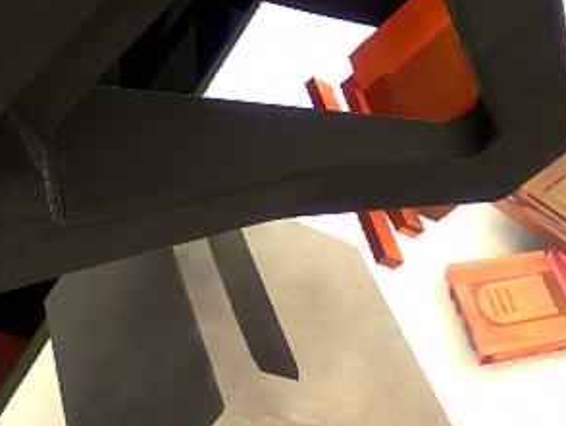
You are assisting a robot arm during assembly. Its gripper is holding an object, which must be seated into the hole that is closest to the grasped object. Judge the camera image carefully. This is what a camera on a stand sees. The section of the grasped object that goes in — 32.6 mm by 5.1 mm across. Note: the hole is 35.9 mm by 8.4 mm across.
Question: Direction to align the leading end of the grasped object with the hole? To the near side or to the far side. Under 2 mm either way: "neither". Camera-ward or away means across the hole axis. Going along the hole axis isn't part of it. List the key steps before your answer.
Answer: Leading end at (347,172), hole at (245,288)
Gap along the axis ≈ 23.5 mm
Pushed straight in, it lands at (253,290)
Its miss has a component of 3.4 px to the far side
Scale that way ≈ 3.16 px/mm
Offset = 3.4 / 3.16 = 1.1 mm
Answer: neither
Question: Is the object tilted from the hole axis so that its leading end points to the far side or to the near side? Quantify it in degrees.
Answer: far side, 6°
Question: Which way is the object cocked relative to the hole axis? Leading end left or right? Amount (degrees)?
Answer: left, 10°
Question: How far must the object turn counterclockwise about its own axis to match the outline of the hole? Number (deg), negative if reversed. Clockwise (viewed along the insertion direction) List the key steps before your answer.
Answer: Across its leading end, its midline runs from (313,88) to (385,266)
Matched to the hole, that would run from (324,95) to (373,261)
So it's rolled about 8° counterclockwise
Answer: -8
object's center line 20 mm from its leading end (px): (454,82)
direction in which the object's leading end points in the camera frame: [-0.74, 0.54, 0.40]
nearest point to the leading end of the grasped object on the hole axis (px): (339,169)
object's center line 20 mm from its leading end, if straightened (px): (436,59)
